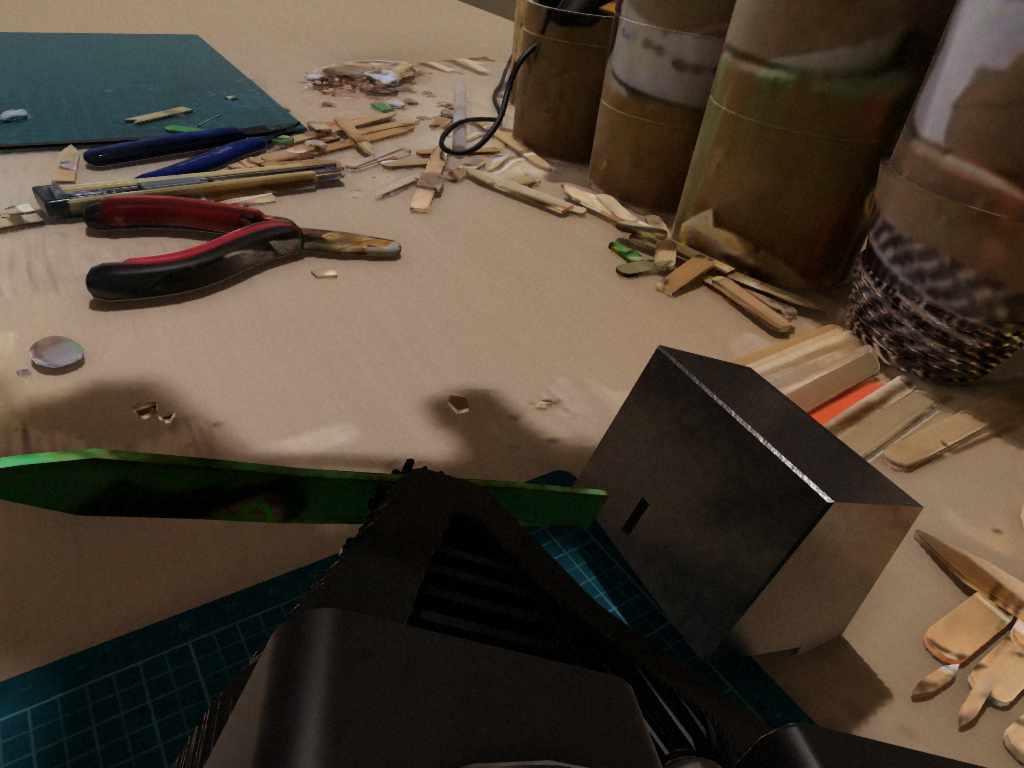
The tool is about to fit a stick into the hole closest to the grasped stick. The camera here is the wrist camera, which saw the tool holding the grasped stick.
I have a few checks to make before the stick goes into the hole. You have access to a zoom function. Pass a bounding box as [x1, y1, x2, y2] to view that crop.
[420, 360, 730, 670]
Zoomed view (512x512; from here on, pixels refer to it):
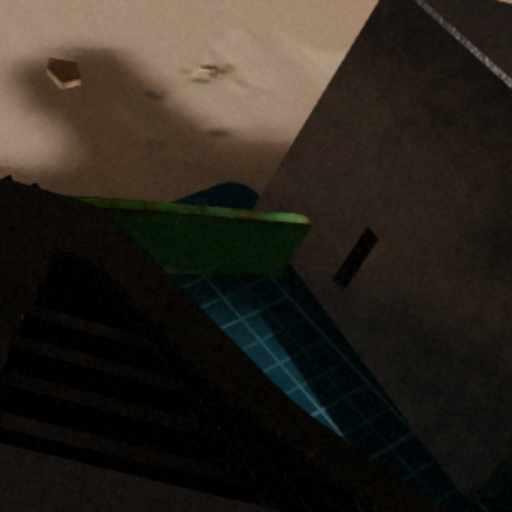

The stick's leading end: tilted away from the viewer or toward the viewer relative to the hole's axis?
Away

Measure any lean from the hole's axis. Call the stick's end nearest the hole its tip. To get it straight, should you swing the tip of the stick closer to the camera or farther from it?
closer

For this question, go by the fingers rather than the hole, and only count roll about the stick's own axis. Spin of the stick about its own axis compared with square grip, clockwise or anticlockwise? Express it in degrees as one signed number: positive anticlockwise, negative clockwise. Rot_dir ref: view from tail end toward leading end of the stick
0

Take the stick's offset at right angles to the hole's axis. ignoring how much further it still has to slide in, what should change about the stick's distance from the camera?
make it farther

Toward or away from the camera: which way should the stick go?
Away from the camera

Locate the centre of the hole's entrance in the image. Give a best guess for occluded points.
(355, 259)

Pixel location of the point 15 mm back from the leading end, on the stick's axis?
(213, 242)

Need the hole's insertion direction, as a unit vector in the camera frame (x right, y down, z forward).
[0.79, 0.13, 0.59]

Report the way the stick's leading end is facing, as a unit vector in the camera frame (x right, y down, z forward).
[0.74, 0.15, 0.65]

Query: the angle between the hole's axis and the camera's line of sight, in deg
43

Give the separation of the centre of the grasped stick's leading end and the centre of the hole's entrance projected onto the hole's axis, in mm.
16.5

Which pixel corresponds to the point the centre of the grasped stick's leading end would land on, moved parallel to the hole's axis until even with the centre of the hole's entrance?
(378, 249)
